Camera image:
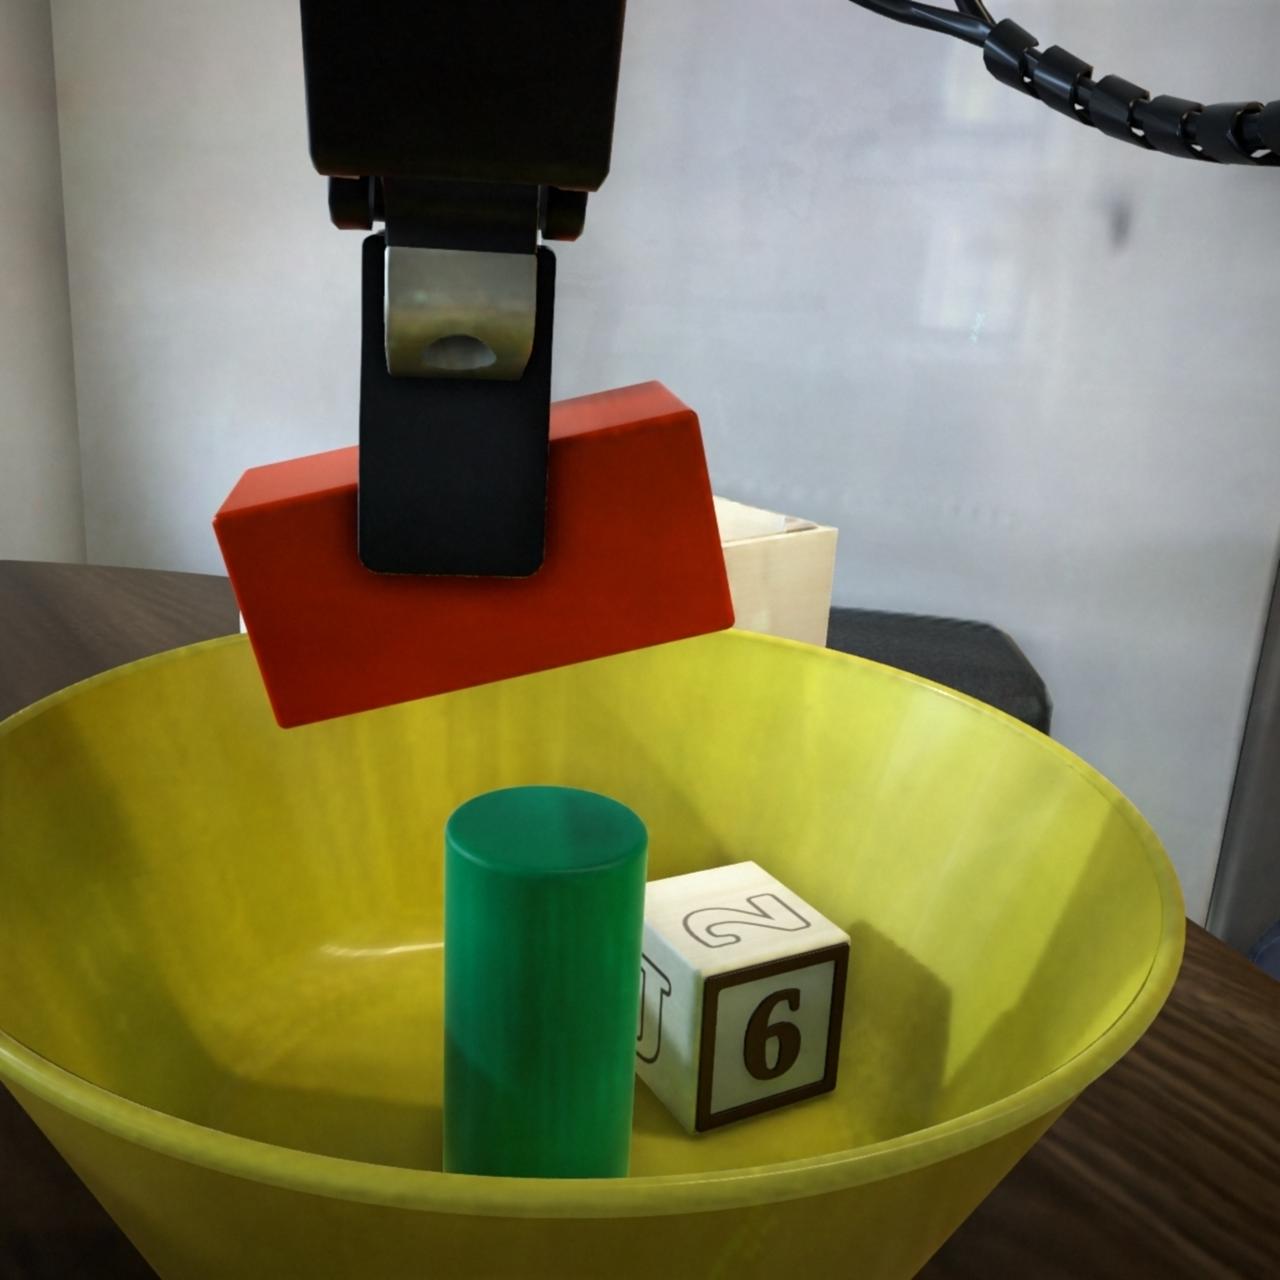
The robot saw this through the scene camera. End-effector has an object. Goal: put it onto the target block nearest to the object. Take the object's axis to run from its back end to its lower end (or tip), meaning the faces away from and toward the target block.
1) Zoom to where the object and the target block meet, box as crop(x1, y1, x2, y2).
crop(150, 380, 820, 1050)
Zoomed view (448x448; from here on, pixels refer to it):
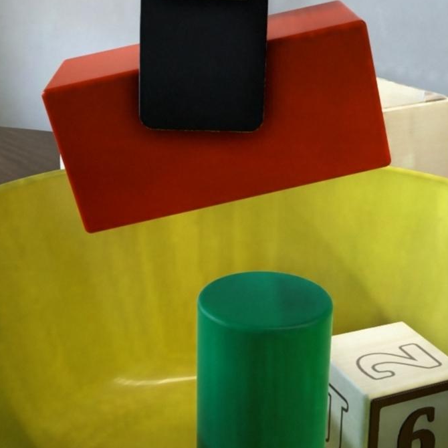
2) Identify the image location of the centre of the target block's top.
(266, 297)
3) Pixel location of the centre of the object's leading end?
(238, 179)
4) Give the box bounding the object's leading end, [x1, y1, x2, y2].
[86, 128, 393, 240]
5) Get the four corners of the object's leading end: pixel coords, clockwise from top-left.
(101, 188), (366, 128), (393, 168), (86, 240)
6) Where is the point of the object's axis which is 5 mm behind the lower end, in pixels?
(233, 156)
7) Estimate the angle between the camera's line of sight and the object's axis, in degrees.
71°
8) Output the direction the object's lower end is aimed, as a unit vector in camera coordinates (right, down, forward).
[0.19, 0.92, 0.34]
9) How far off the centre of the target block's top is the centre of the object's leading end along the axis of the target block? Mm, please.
24 mm
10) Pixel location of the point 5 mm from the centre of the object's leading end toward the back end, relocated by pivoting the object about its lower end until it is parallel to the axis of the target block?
(239, 156)
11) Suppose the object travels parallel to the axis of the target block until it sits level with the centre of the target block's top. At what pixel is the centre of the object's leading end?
(234, 287)
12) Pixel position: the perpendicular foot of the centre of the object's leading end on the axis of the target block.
(271, 187)
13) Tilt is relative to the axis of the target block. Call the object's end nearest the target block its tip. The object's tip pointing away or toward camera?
away
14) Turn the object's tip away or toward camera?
toward
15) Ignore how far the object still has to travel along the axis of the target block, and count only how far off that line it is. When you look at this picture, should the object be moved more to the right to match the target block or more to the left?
right
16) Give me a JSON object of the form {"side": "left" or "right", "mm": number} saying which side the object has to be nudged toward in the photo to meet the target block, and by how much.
{"side": "right", "mm": 7}
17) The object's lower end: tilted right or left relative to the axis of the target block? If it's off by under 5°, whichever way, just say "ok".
Right
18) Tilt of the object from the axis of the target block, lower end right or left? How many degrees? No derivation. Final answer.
Right, 15°
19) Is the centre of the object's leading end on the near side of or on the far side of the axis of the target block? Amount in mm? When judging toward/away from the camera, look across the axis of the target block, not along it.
Far side, 4 mm
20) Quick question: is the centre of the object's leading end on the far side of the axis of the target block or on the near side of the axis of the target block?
Far side
